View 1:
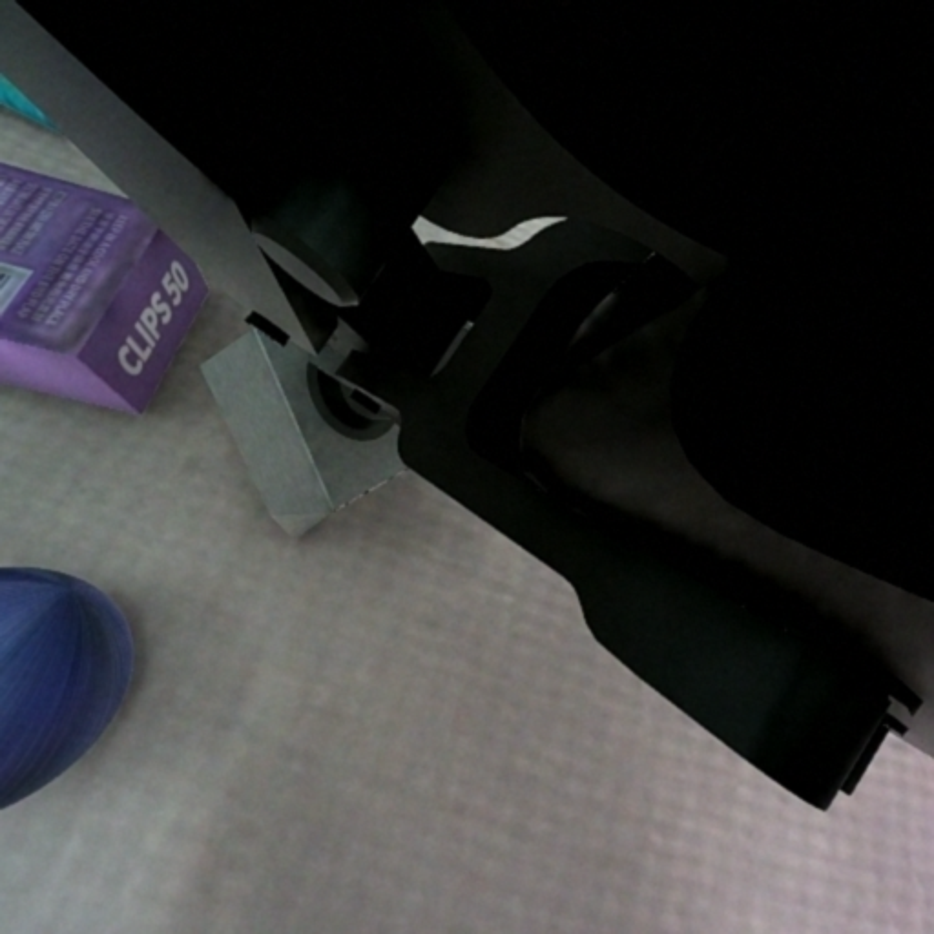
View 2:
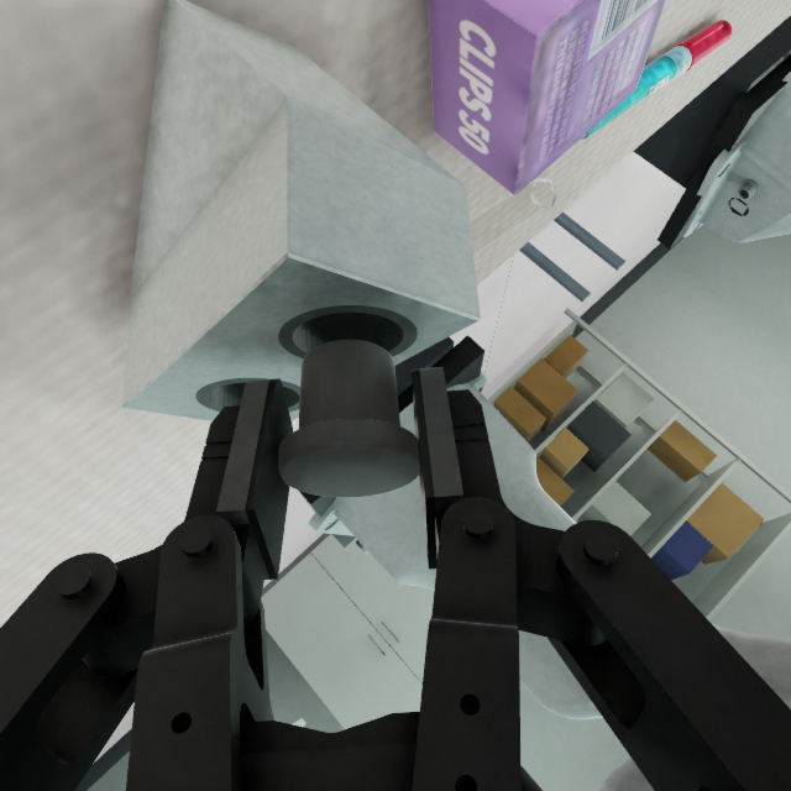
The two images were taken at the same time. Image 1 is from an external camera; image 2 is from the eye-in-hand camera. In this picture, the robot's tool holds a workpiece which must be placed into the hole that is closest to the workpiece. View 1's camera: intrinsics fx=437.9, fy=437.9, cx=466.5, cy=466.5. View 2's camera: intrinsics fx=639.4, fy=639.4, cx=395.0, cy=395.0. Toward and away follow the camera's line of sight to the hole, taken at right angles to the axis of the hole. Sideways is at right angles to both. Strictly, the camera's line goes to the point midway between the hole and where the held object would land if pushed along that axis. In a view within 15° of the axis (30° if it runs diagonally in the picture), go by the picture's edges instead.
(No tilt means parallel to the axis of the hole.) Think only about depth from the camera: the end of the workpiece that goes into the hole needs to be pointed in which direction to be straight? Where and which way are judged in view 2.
Toward the camera
